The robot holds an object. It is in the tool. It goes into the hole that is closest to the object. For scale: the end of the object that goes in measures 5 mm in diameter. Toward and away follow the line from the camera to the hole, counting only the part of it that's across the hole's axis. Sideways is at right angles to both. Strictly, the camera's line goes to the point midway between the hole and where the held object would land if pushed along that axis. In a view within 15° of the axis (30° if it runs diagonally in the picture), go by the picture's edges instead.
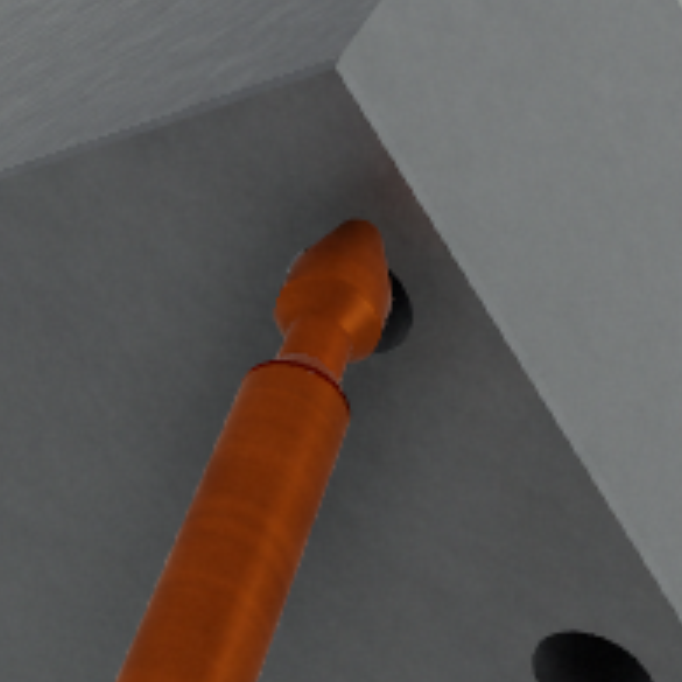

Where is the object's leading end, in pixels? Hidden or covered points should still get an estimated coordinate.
[361, 233]
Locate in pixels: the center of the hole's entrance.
[349, 299]
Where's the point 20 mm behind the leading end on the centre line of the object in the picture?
[236, 554]
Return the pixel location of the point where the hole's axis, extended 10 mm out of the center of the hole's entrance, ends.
[264, 435]
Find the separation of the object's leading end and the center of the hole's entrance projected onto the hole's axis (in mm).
1.6 mm
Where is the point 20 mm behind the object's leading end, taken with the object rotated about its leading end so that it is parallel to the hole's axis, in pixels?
[170, 532]
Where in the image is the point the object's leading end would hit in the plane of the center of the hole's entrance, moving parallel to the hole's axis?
[374, 212]
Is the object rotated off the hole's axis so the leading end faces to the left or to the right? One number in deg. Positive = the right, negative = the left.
-8
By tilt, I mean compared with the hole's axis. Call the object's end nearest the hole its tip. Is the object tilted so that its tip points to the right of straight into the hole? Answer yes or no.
no
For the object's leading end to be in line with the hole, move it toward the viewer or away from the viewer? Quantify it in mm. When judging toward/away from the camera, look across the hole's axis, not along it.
Away, 6.0 mm
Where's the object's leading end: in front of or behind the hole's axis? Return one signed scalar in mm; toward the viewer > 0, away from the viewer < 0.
6.0
